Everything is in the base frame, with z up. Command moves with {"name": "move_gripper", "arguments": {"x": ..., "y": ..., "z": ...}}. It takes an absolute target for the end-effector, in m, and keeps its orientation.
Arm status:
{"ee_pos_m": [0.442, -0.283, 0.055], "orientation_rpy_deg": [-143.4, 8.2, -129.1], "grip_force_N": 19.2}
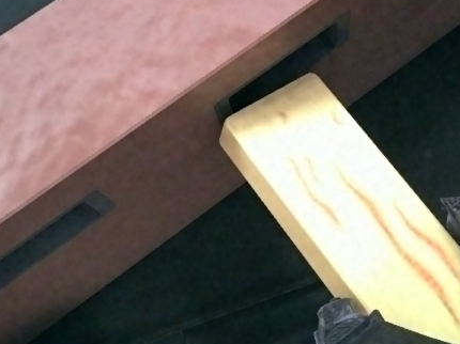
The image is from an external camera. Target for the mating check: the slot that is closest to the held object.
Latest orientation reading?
[-143.4, 8.2, -129.1]

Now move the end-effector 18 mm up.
{"name": "move_gripper", "arguments": {"x": 0.442, "y": -0.283, "z": 0.073}}
